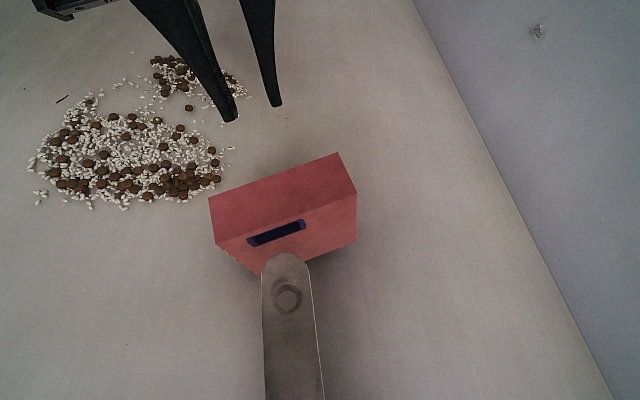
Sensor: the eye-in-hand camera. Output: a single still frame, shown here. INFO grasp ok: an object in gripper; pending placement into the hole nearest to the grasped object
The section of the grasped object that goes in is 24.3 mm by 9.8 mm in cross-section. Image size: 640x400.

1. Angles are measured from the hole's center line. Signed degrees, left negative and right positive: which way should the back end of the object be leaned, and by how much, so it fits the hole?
+11°
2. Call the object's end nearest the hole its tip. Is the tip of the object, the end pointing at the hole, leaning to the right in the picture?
Yes
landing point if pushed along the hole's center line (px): (277, 233)
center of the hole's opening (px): (277, 233)
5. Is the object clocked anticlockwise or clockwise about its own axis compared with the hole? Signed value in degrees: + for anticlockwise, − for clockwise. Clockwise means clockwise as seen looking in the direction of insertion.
-11
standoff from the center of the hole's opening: 12.9 mm
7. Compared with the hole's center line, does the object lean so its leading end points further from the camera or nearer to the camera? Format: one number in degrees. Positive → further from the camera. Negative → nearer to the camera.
1
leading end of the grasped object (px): (283, 254)
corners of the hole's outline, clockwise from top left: (251, 238), (298, 220), (301, 229), (257, 245)
